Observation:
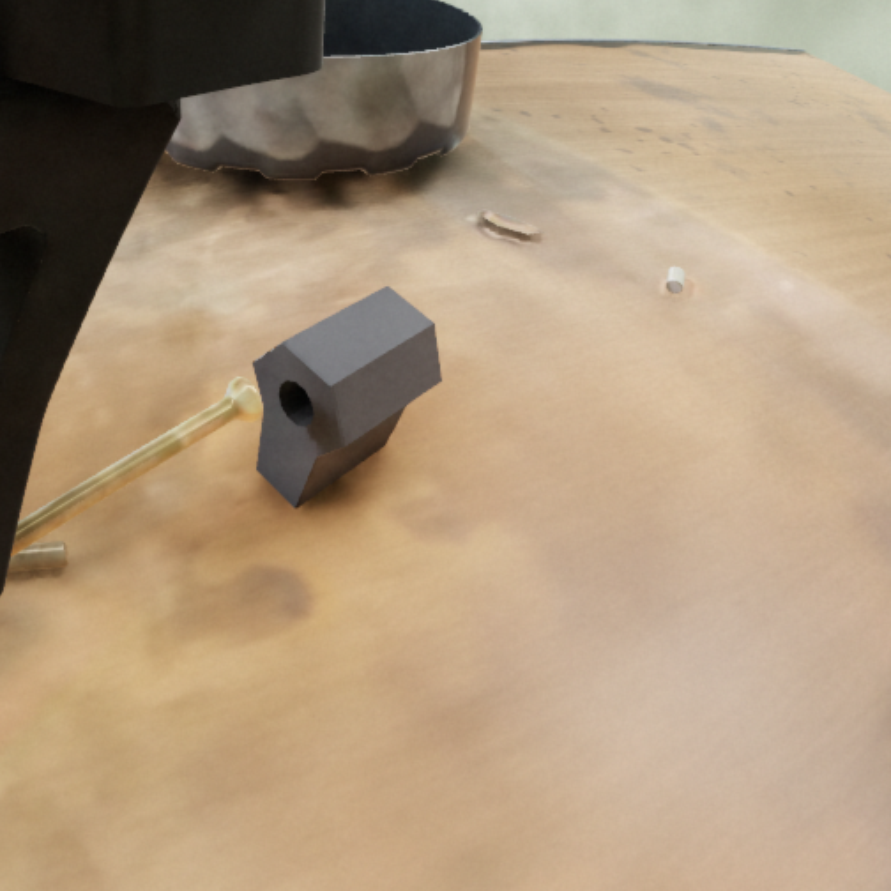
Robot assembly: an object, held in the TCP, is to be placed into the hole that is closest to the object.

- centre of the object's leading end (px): [250, 396]
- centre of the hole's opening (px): [295, 403]
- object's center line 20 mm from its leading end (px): [154, 453]
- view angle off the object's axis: 63°
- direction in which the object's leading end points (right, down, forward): [0.71, -0.48, 0.51]
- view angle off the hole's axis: 58°
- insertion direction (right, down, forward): [0.69, -0.47, 0.55]
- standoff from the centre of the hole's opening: 9.4 mm
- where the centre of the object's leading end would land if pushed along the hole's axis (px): [289, 373]

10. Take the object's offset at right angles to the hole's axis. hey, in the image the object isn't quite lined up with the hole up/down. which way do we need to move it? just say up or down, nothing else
down

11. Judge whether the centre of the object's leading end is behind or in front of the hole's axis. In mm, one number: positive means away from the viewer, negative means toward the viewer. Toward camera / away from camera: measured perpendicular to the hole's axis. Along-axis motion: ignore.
-3.4

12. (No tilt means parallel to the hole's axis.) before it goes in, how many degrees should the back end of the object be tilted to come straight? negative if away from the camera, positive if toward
+3°

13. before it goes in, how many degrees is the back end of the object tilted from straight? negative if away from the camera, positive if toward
-3°

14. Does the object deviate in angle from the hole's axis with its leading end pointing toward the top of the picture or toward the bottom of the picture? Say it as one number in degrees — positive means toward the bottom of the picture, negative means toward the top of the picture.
0
